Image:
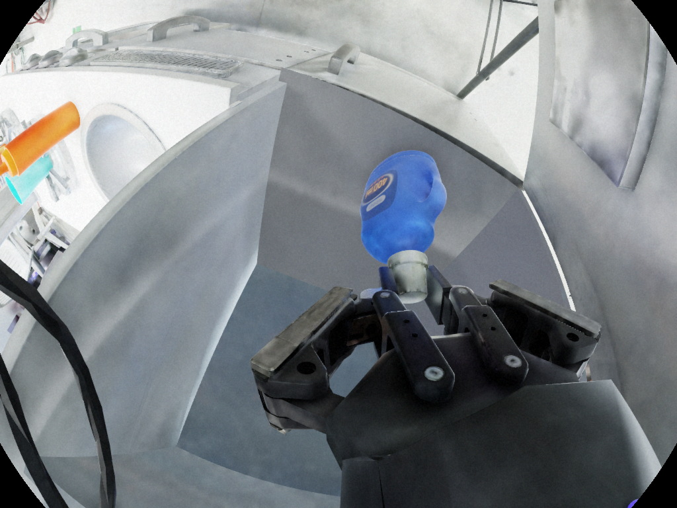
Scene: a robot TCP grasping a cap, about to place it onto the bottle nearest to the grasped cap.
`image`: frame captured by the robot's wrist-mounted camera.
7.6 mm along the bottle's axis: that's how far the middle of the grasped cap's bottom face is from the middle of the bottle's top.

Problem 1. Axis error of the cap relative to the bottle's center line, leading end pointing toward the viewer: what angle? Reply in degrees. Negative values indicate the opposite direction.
12
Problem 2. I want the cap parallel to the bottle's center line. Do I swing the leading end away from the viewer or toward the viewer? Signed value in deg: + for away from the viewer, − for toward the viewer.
12
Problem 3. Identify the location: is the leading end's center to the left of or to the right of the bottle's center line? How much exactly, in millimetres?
6 mm right
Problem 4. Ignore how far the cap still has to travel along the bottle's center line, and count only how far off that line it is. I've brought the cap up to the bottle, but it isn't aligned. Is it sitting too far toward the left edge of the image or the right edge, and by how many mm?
The right edge, 6 mm
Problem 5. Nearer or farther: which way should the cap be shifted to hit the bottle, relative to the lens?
Farther
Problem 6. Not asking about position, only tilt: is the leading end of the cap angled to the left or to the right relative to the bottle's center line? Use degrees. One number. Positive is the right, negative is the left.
-8
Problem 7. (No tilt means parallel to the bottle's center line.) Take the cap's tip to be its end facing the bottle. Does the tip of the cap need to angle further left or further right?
Further right
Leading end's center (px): [407, 260]
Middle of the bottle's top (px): [398, 255]
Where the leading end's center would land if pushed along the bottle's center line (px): [407, 252]
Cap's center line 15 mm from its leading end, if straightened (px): [406, 279]
